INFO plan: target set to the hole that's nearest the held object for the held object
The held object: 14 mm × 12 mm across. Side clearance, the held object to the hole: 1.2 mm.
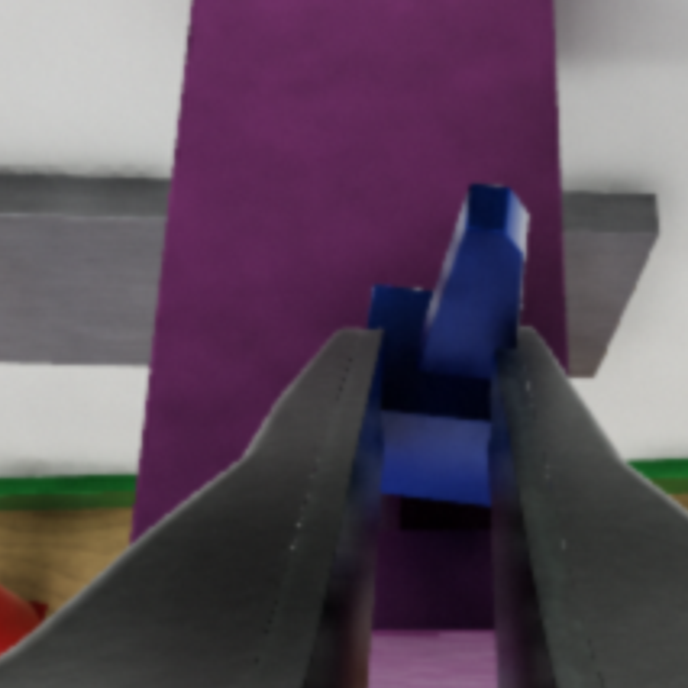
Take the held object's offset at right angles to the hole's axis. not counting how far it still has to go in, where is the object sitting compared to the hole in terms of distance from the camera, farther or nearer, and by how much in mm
farther, 1.6 mm
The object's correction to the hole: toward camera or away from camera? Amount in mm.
Toward camera, 1.6 mm.
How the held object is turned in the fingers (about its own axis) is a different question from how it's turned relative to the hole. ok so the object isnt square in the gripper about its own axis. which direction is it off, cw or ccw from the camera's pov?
cw
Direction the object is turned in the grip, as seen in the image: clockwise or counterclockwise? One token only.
clockwise
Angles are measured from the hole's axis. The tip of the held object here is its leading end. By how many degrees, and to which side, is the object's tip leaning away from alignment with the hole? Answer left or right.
4 degrees, left
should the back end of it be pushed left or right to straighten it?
left
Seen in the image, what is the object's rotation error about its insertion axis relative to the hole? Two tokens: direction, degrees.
clockwise 7
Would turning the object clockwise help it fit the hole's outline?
No.
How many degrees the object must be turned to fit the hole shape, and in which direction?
7° counterclockwise
